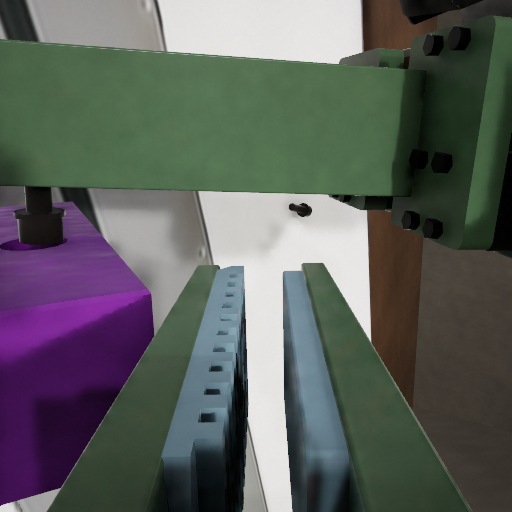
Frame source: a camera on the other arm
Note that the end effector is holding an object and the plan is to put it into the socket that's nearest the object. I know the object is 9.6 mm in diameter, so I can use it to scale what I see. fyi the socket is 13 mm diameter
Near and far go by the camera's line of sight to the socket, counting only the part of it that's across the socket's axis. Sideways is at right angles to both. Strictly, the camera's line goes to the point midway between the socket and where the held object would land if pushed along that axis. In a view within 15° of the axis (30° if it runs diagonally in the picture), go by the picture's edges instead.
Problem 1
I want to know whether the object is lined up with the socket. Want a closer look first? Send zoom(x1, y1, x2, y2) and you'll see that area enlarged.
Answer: zoom(0, 130, 160, 290)
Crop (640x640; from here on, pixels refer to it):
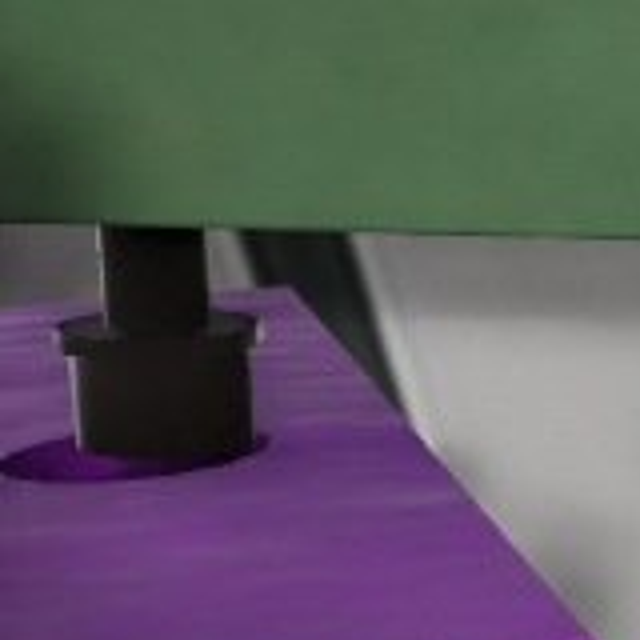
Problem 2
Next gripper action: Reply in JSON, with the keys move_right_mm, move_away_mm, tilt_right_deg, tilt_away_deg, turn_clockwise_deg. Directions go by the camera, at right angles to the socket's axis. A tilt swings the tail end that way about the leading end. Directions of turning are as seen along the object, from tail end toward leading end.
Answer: {"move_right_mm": -1.5, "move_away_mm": 0.4, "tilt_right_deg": -3, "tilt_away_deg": 1, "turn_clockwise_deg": 0}
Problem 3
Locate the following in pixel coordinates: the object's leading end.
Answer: (167, 440)
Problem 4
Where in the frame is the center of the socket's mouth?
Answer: (136, 452)
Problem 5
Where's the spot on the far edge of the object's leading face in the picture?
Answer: (165, 423)
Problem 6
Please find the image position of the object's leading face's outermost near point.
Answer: (170, 459)
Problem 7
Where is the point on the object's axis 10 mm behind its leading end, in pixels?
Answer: (153, 243)
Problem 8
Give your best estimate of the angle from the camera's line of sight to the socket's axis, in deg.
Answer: 78
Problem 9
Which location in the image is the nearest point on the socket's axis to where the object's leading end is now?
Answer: (135, 442)
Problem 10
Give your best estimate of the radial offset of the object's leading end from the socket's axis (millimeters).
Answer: 1.6
